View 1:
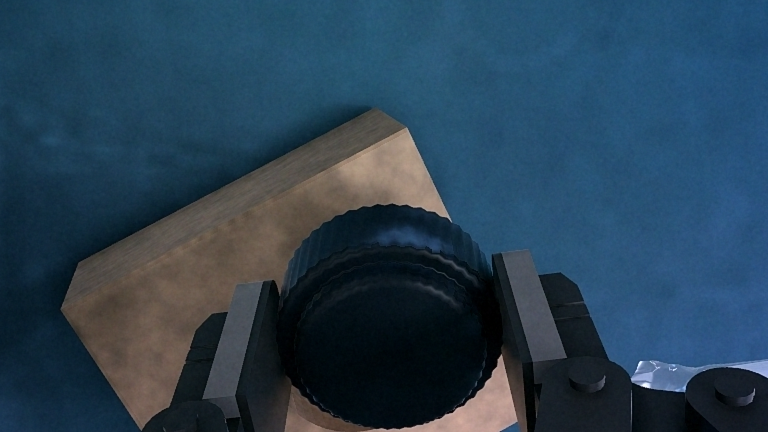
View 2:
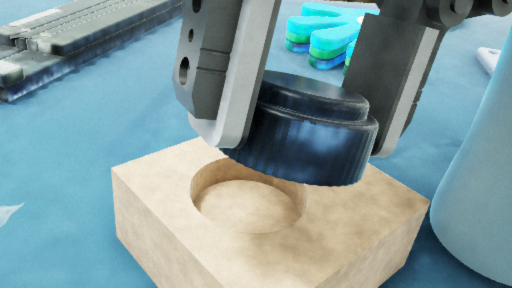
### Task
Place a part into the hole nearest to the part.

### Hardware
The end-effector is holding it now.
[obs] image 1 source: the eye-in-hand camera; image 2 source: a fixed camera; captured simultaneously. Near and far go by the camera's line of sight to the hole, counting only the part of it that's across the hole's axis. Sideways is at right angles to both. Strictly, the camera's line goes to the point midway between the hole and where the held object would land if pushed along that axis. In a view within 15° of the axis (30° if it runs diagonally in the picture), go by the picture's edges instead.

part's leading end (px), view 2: [287, 155]
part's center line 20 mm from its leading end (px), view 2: [306, 84]
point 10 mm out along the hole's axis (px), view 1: [368, 367]
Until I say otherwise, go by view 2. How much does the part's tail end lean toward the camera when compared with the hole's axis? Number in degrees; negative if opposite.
-17.2
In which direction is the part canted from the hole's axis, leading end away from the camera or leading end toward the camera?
toward
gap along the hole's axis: 33 mm
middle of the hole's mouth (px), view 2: [249, 190]
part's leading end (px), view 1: [388, 296]
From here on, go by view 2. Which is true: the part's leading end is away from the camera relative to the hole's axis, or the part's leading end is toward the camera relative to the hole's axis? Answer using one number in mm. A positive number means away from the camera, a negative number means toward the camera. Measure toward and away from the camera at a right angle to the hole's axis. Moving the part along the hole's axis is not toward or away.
-23
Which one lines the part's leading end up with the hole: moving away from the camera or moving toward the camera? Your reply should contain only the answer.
away
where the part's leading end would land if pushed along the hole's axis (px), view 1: [357, 248]
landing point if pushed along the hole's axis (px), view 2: [272, 241]
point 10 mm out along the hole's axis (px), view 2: [252, 167]
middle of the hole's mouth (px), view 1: [360, 350]
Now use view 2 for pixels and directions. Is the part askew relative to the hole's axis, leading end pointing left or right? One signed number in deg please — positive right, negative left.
-5.4
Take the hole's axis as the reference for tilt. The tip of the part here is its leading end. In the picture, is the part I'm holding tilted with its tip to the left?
Yes
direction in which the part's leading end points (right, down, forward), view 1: [-0.01, -0.47, 0.88]
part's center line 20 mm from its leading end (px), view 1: [389, 359]
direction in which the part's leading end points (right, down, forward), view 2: [-0.23, 0.93, 0.27]
